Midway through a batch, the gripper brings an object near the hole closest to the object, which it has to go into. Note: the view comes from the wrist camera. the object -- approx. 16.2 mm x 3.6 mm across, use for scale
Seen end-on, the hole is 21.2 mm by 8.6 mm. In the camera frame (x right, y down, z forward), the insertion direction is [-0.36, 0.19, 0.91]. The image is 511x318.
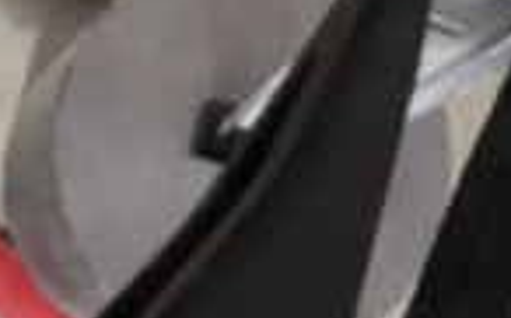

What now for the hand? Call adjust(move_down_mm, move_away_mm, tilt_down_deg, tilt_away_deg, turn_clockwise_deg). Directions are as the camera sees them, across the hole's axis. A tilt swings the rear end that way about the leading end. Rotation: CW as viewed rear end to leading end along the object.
adjust(0.2, -0.1, 5, 2, -4)
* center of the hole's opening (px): (265, 147)
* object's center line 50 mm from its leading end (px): (383, 65)
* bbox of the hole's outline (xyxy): [196, 101, 331, 193]
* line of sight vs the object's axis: 19 degrees
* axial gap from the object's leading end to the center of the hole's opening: 0.9 mm
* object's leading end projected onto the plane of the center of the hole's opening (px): (266, 146)
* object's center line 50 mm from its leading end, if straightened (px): (408, 99)
